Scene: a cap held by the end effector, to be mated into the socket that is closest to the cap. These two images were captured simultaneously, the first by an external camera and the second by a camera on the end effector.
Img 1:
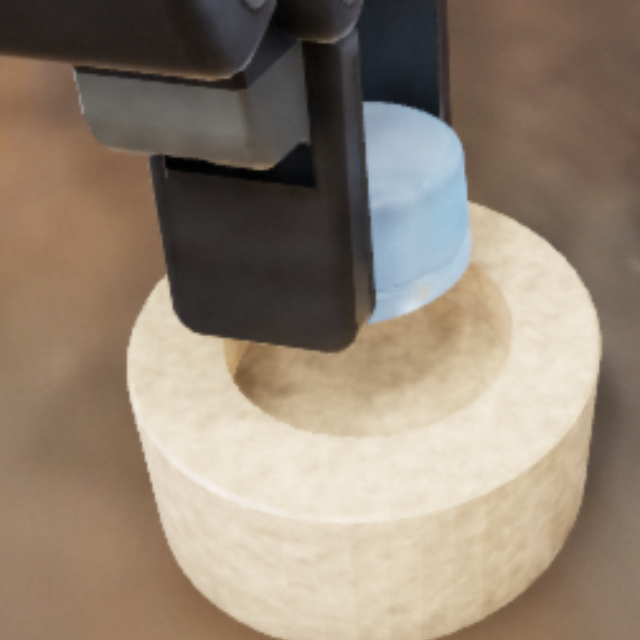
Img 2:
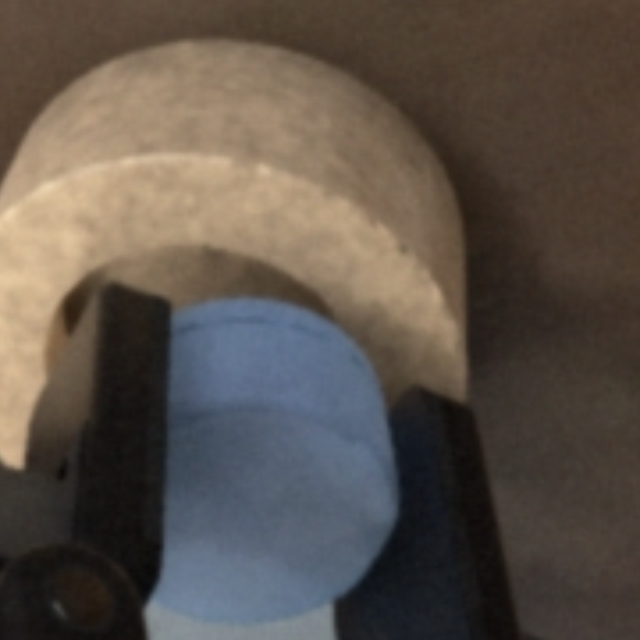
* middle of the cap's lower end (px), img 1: (349, 259)
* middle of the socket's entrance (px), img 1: (370, 326)
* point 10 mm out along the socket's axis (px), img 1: (367, 268)
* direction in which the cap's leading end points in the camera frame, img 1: [0.01, 0.87, 0.49]
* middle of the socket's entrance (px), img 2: (201, 377)
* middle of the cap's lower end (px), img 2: (238, 413)
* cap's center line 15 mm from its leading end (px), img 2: (246, 514)
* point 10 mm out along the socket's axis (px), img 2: (187, 440)
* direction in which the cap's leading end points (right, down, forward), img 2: [-0.02, -0.43, 0.90]
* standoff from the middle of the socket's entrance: 7.2 mm
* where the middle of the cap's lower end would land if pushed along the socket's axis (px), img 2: (246, 369)
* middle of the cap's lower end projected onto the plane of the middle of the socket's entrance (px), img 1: (352, 301)

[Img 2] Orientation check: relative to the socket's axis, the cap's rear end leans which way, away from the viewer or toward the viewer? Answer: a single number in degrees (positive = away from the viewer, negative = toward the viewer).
-3.9

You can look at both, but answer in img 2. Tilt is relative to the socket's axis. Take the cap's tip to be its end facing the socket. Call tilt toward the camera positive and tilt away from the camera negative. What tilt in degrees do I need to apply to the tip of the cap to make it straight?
+3.9°

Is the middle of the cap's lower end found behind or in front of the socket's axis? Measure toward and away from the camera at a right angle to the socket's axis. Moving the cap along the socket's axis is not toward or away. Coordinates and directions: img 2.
in front

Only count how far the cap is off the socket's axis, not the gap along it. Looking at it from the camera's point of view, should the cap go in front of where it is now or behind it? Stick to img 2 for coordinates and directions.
behind

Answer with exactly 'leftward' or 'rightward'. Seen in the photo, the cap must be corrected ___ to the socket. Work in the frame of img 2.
leftward

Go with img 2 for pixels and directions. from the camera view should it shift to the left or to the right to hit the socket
to the left

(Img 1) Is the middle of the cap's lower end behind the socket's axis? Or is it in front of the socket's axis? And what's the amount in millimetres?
behind, 5.0 mm

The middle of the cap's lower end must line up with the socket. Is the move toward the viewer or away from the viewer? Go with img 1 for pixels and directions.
toward
